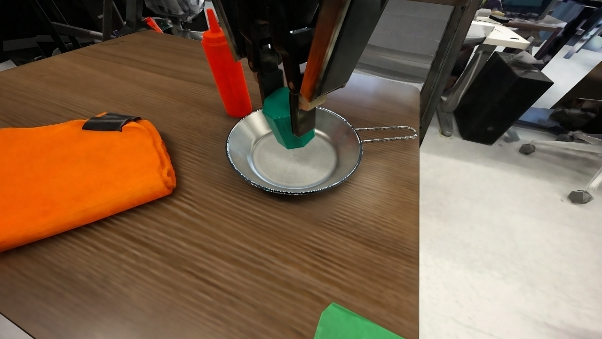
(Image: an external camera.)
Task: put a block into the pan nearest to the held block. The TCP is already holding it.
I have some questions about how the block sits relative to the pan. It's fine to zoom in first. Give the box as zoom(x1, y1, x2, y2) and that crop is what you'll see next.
zoom(160, 40, 450, 330)
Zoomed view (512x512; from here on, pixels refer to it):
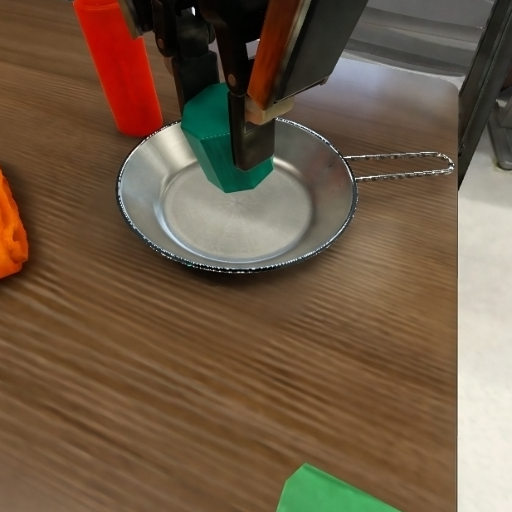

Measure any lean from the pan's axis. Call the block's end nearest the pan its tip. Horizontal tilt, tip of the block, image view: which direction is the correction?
Left

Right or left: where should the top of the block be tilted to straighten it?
right

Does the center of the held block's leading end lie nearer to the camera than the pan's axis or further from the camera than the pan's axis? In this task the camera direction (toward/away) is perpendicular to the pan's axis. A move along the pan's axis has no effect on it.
nearer

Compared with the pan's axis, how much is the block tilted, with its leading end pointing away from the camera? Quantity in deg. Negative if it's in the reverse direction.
+9

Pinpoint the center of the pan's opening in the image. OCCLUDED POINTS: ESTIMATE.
[238, 174]

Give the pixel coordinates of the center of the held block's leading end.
[240, 165]

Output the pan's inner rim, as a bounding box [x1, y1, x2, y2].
[121, 114, 351, 267]

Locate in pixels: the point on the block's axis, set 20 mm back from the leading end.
[230, 138]

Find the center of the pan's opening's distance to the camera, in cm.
20.9 cm

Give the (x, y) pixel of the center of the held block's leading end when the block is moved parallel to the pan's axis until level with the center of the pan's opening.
[240, 177]

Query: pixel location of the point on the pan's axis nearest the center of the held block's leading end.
[238, 162]
